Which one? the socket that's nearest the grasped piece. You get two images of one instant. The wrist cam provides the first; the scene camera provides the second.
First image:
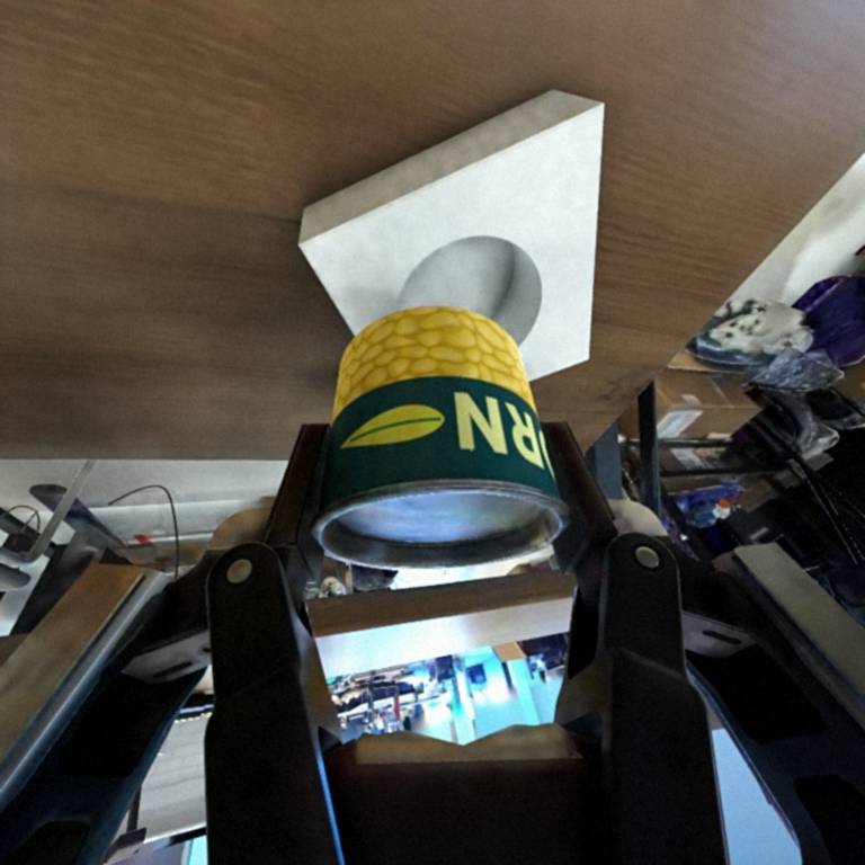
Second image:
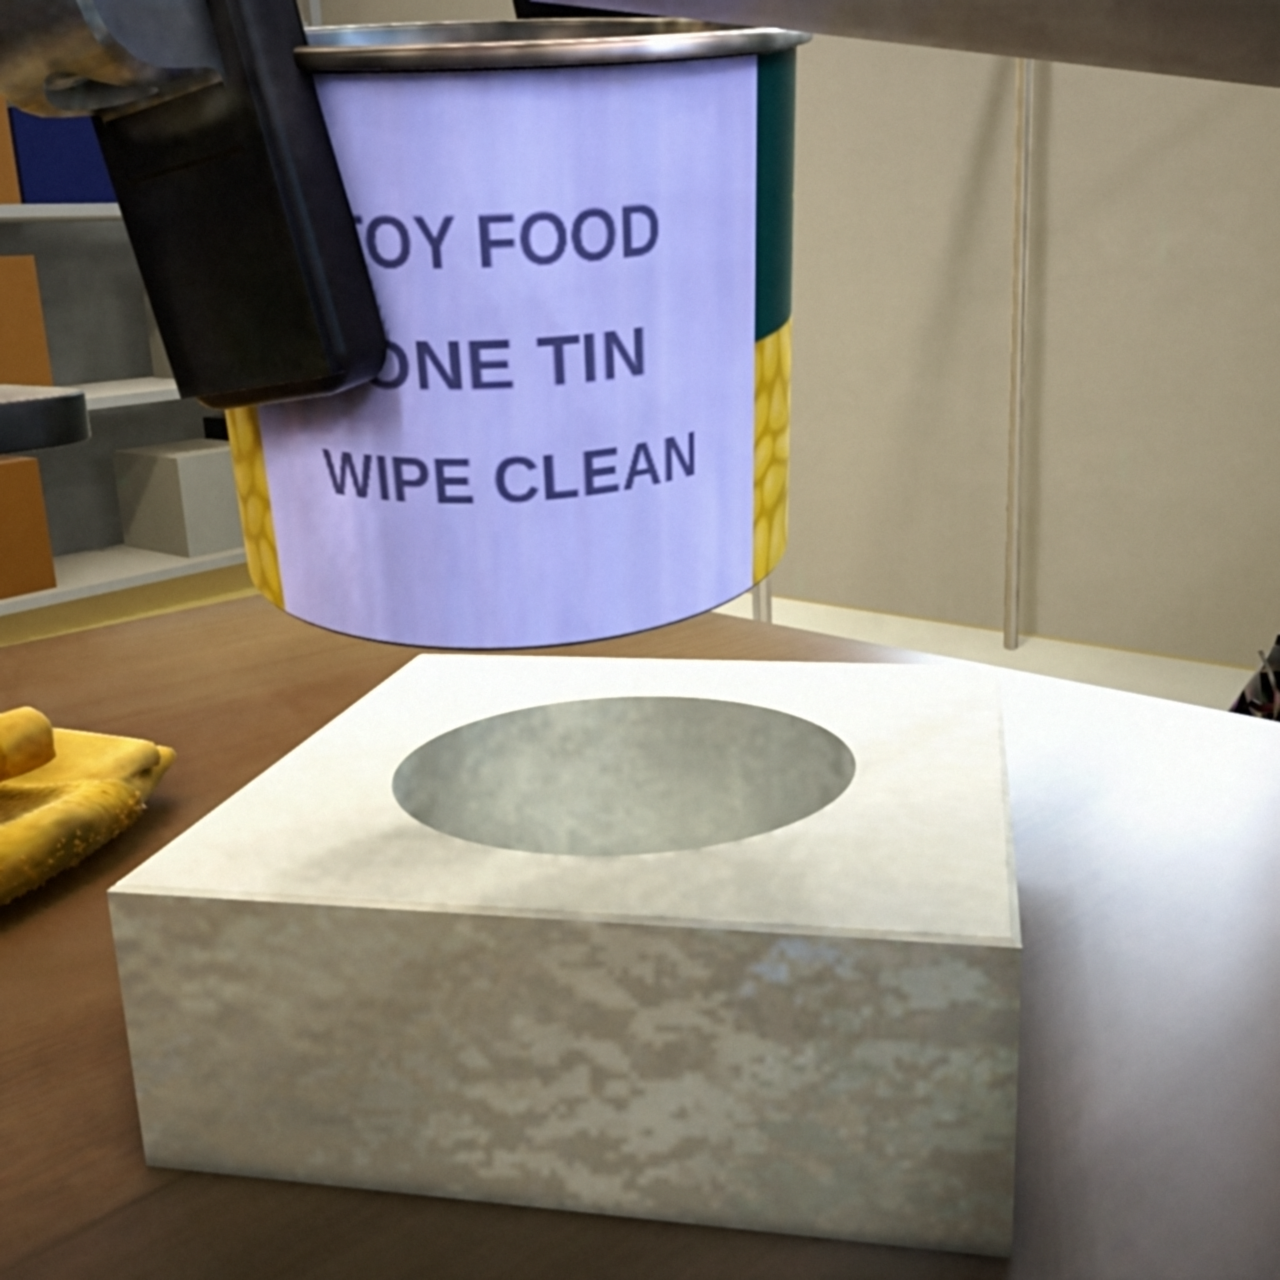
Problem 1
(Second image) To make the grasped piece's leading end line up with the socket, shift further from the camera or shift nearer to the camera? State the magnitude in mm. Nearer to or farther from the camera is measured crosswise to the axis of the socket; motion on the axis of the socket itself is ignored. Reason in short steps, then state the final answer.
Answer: The second image: leading end at [521, 540], socket at [623, 763]
The first image: leading end at [431, 382], socket at [469, 317]
Let g be the gap along the axis, d the offset away from the second image's camera, and s the offset to the right in the second image
s ≈ -11.7 mm
In the second image it looks 27.0 mm out along the axis: 0.94 g + 0.34 d + 0.01 s = 27.0
In the first image it looks -21.3 mm across the axis (right is positive): 0.99 d + 0.12 s = -21.3
Solving: g = 36.1 mm, d = -20.1 mm
Answer: 20.1 mm further

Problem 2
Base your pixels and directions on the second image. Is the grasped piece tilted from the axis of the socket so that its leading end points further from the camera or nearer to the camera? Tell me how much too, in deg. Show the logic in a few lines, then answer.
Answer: If it were straight, the grasped piece would be seen about 79° from end-on
It's seen about 69° from end-on
Its tail end leans 79 - 69 = 10° nearer to the camera, so its leading end points further from the camera
Answer: 10 degrees further
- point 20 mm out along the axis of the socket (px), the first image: [482, 344]
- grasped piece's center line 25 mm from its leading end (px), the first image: [435, 441]
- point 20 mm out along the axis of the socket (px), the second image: [617, 624]
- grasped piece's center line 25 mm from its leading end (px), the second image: [507, 330]
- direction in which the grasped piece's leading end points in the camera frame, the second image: [0.02, 0.91, 0.42]
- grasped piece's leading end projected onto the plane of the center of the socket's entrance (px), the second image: [538, 822]
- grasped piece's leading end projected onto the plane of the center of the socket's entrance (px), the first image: [415, 326]
